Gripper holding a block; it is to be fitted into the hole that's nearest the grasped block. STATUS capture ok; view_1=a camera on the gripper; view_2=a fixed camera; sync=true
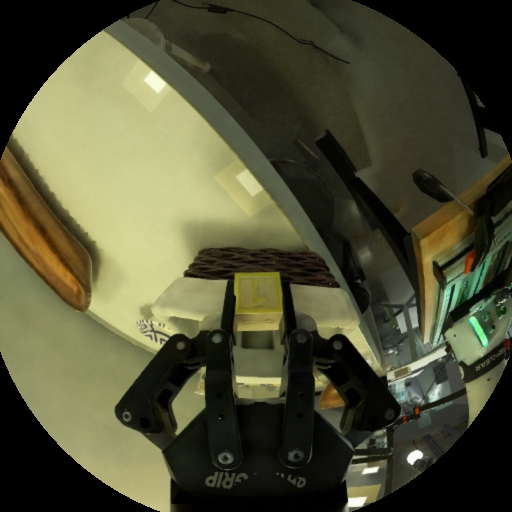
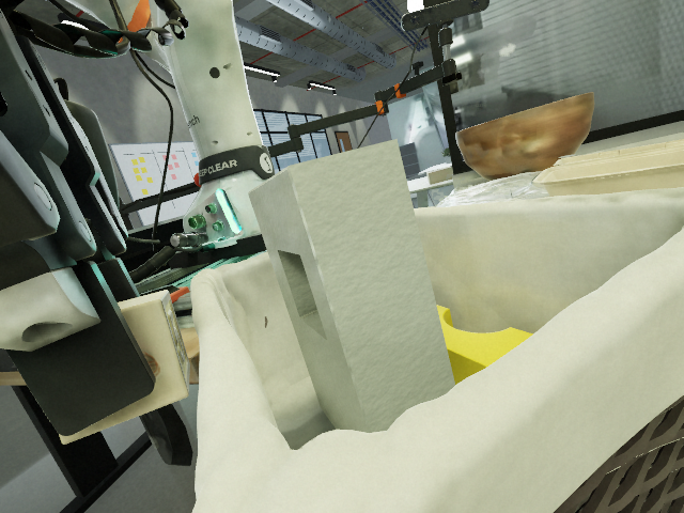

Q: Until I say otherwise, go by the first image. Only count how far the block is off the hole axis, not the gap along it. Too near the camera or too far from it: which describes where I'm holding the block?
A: Too near the camera.
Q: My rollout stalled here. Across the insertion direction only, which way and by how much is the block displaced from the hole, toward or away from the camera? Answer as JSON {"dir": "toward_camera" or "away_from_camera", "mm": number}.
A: {"dir": "toward_camera", "mm": 1.9}
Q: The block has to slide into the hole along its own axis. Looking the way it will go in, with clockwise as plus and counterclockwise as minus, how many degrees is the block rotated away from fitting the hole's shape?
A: -4°
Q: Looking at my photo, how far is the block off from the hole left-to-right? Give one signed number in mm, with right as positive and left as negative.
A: -1.9 mm
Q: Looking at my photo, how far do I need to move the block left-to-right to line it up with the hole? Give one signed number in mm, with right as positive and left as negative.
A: +1.9 mm
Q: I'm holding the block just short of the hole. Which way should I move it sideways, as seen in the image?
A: Right.
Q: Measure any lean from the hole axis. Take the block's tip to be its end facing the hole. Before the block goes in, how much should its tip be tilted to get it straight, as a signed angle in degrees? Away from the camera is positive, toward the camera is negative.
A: -5°
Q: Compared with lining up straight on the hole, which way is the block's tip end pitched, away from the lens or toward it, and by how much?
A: Away from the lens, 5°
